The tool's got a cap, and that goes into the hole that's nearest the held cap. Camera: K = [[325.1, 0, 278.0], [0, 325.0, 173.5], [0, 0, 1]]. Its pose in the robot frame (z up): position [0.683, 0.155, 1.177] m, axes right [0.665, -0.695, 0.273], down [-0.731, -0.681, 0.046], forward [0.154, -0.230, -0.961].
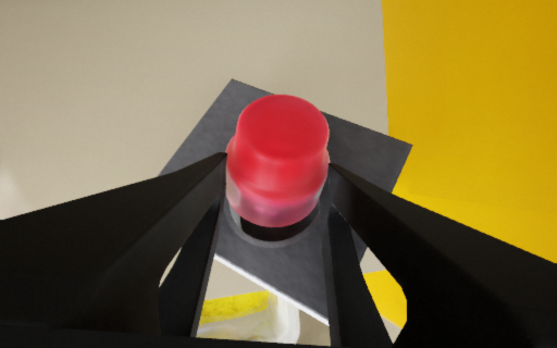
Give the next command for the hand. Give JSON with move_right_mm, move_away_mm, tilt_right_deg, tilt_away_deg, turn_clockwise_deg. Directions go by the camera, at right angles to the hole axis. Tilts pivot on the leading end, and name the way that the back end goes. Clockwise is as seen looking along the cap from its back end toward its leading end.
{"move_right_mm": -0.4, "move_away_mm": -0.5, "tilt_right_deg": -16, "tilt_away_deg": -8, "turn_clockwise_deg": 0}
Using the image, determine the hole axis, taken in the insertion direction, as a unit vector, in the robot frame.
[-0.11, -0.59, -0.80]
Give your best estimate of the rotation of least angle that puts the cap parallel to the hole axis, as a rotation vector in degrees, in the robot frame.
[-1, -14, 11]
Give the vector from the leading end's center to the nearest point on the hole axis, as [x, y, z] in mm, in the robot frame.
[-0.6, -0.2, 0.2]
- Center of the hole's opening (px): (275,194)
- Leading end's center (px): (273,184)
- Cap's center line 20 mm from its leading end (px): (279,146)
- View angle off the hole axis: 24.3°
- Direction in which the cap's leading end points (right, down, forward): [-0.11, 0.62, 0.77]
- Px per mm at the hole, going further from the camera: 2.4
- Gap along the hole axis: 7.4 mm
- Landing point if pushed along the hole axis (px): (275,192)
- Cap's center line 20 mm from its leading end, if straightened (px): (264,157)
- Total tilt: 18.1°
